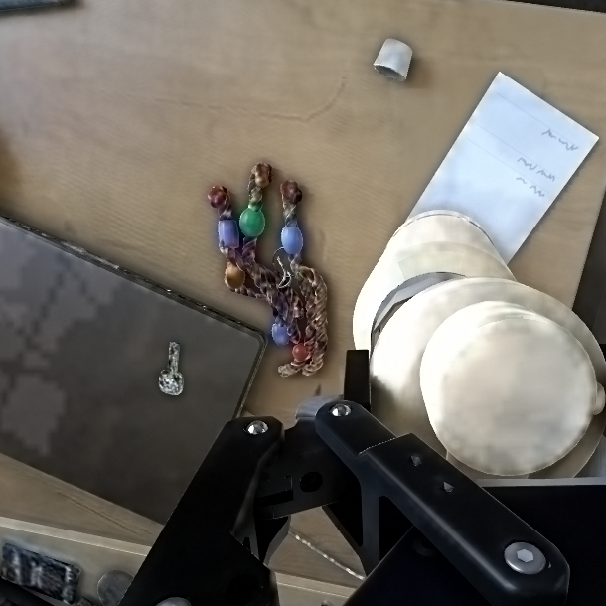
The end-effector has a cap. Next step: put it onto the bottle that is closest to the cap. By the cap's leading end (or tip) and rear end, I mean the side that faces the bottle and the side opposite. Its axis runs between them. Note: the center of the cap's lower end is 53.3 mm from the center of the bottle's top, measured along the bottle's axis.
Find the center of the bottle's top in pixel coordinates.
[439, 359]
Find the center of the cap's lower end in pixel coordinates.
[474, 381]
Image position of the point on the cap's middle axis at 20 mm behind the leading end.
[486, 401]
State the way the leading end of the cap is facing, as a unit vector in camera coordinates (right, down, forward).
[0.01, -0.22, 0.98]
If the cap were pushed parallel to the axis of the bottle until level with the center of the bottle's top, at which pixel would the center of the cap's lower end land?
[465, 333]
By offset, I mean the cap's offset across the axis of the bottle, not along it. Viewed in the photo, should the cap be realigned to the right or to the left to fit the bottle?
Left
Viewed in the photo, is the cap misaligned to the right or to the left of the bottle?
Right
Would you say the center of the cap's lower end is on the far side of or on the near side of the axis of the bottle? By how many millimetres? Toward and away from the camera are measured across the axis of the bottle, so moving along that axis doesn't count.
10.9 mm to the near side
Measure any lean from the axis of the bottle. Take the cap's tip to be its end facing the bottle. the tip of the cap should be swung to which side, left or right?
right
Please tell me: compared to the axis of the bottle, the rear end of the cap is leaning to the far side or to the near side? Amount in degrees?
5 degrees to the near side
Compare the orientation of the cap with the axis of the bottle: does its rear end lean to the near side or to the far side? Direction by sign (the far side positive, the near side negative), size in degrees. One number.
-5
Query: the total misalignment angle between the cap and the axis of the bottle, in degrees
9
